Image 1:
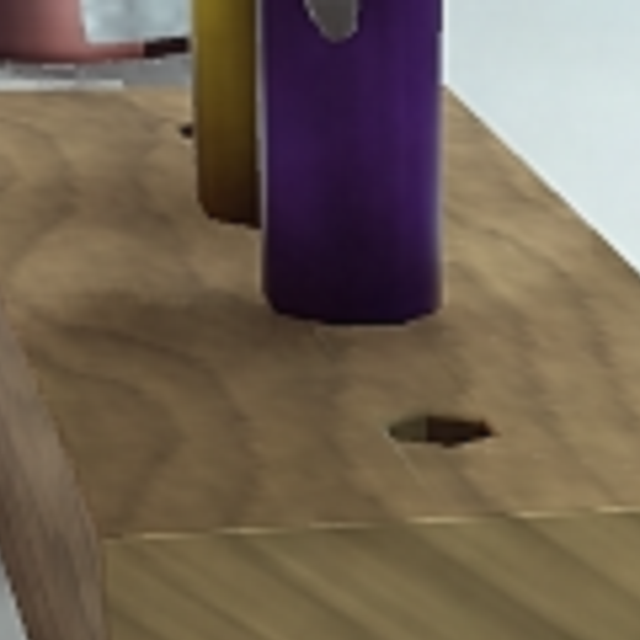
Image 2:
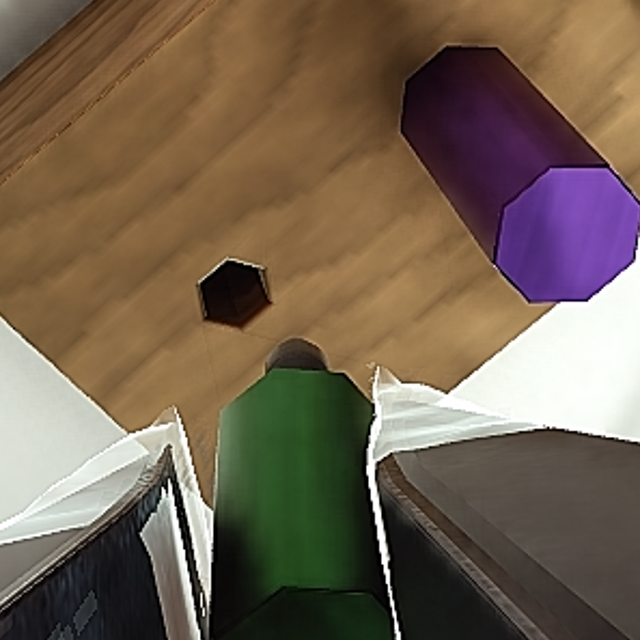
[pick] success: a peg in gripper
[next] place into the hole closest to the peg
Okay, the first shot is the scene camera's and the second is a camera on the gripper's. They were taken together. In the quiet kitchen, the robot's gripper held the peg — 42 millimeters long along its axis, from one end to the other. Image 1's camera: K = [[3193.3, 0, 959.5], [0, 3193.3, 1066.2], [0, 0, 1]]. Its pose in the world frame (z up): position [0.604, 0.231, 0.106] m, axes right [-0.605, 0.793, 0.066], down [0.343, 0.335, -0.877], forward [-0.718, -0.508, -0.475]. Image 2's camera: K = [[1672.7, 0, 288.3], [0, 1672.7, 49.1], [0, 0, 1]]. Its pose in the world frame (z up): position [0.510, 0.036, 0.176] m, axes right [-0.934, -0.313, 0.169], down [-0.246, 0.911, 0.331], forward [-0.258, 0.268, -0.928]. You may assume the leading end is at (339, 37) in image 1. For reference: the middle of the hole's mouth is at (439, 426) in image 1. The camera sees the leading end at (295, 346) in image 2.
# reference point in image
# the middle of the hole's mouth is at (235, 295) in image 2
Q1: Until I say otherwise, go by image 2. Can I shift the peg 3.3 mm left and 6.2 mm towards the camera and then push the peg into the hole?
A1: Not yet. That move goes the wrong way. Swing the peg's rear end 6.4° right and 8.2° away from the camera, pivoting on its leading end. Move the peg 3.3 mm left and 6.2 mm away from the camera. Then push it straight in.

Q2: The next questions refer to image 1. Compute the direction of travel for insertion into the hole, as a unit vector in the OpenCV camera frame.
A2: [-0.07, 0.88, 0.48]

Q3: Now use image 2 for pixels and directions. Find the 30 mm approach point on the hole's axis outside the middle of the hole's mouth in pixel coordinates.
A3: (293, 492)

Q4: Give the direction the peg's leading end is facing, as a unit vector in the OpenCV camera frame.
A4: [-0.02, -0.23, 0.97]

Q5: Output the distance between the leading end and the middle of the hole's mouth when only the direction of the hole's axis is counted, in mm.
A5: 21.6

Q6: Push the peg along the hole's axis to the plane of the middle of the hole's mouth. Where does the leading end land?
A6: (252, 223)

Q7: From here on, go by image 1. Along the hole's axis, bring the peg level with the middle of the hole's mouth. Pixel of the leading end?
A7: (349, 402)
